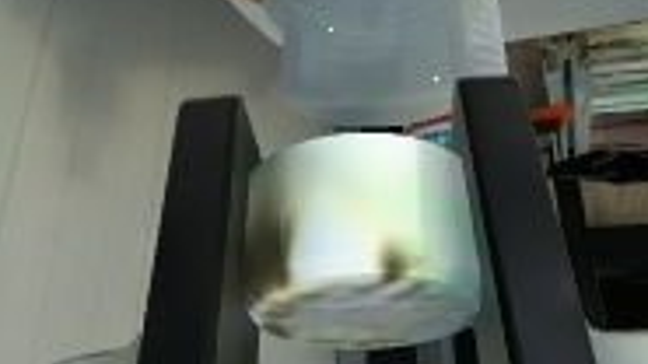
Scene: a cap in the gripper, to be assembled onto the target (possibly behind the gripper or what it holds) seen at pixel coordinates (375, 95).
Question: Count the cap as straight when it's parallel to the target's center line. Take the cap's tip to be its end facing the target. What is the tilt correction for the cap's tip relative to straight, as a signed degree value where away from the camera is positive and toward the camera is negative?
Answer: -11.8°

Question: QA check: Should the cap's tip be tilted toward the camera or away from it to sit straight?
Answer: The tip should be tilted 11.8° toward the camera.

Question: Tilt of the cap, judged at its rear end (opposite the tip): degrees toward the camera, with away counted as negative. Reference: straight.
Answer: 11.8°

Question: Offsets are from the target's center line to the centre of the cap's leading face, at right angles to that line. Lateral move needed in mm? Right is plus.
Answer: 2.2 mm

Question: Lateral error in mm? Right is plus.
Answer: -2.2 mm

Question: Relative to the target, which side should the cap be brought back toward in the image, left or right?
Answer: Right
